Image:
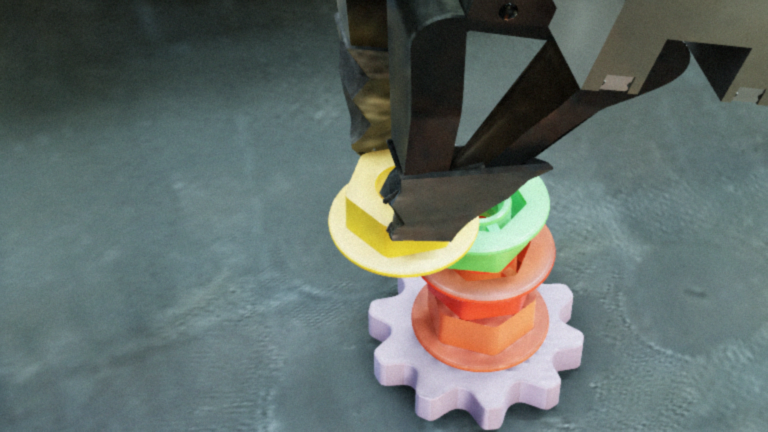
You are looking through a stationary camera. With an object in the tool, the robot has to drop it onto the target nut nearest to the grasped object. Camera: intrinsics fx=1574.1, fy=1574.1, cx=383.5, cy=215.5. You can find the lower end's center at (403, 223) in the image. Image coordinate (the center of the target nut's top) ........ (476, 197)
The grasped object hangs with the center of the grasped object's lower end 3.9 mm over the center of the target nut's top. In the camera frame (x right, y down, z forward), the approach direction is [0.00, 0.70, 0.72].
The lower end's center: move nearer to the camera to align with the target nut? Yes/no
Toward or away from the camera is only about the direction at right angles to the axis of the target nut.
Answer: No
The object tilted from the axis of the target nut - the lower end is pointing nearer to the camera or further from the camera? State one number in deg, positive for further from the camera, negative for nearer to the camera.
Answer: 1
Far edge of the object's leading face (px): (406, 170)
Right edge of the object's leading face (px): (479, 225)
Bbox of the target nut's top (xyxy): [403, 147, 549, 251]
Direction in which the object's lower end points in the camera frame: [0.01, 0.69, 0.72]
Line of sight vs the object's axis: 43°
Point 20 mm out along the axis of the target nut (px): (480, 135)
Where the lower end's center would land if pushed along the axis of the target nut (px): (403, 235)
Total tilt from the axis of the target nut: 1°
